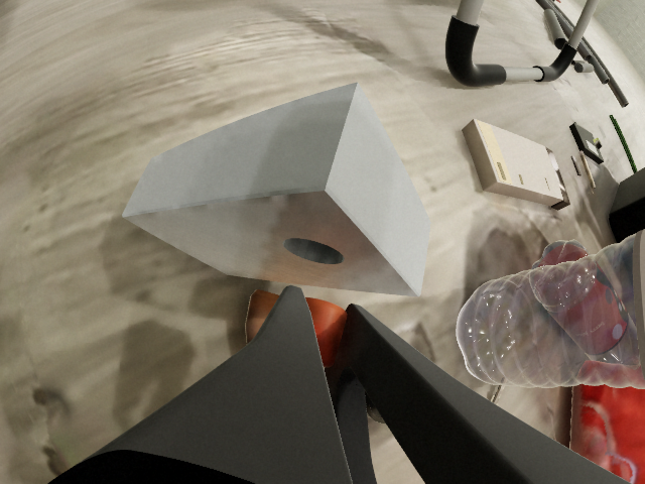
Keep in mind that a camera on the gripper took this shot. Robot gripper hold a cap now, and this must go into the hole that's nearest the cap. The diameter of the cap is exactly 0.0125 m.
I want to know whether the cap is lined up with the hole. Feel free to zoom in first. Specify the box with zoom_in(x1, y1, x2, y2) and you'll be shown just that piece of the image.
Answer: zoom_in(280, 190, 440, 350)
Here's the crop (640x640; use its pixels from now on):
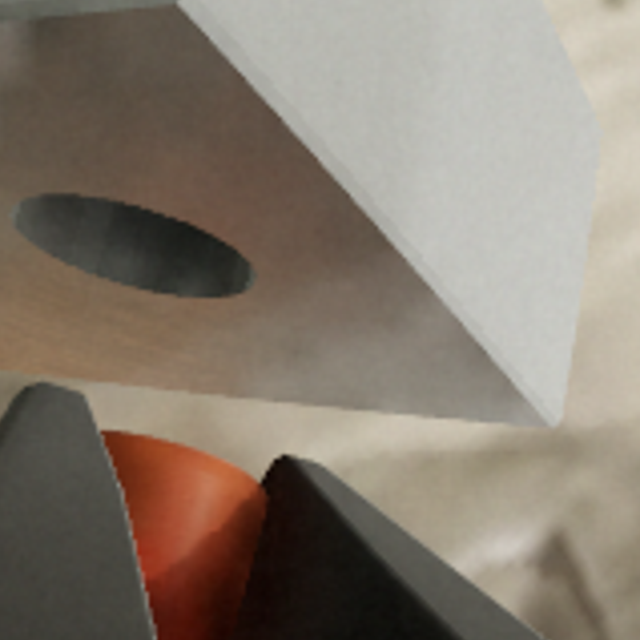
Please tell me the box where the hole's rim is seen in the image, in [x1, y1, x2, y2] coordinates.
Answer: [9, 194, 256, 298]
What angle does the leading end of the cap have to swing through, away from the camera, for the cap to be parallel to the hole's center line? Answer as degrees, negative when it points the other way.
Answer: -4
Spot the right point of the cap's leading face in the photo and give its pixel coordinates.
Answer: (271, 490)
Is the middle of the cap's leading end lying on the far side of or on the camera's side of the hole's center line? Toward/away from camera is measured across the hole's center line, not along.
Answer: Far side
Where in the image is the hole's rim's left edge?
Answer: (9, 216)
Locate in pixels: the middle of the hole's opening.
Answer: (132, 249)
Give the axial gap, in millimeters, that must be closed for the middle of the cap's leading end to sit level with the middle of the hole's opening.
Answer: 11.2 mm
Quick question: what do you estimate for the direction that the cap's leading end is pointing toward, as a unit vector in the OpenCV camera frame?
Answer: [0.25, -0.87, 0.42]
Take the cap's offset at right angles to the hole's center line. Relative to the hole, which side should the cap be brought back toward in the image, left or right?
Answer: Left
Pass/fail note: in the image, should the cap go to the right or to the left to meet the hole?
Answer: To the left
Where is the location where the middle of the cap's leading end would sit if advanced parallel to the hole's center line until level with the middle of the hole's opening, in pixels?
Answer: (212, 282)
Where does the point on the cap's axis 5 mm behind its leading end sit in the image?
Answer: (142, 545)
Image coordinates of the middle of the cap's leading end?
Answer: (165, 462)
